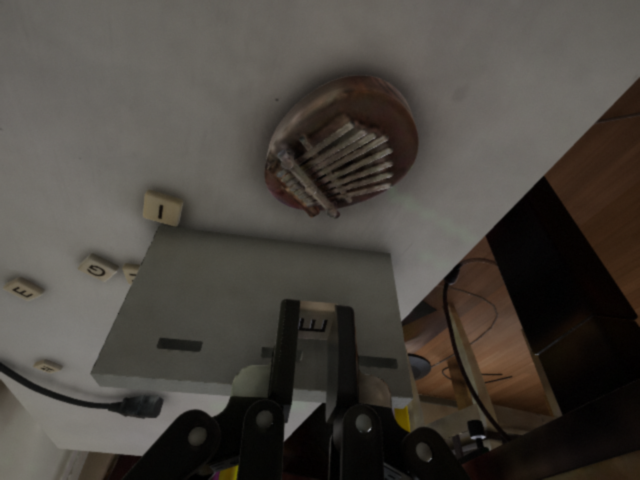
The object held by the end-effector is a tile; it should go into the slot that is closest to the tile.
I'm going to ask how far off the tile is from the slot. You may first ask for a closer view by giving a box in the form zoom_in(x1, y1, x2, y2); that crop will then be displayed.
zoom_in(240, 280, 400, 440)
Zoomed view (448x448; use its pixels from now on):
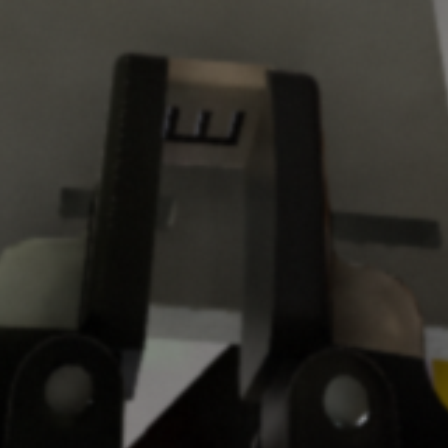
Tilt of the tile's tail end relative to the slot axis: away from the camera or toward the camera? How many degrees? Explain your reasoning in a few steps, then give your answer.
If it were straight, the tile would be seen about 29° from end-on
It's seen about 36° from end-on
Its tail end leans 36 - 29 = 7° away from the camera, so its leading end points toward the camera
Answer: 7° away
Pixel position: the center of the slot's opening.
x=117, y=206
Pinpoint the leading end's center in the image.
x=193, y=154
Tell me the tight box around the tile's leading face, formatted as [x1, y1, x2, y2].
[130, 137, 256, 171]
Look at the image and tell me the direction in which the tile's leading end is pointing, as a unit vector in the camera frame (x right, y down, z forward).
[-0.15, 0.77, 0.62]
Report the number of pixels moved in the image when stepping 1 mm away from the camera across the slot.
5.6
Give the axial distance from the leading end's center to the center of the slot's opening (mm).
24.2
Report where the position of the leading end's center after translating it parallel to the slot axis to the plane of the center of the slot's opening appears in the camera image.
x=173, y=222
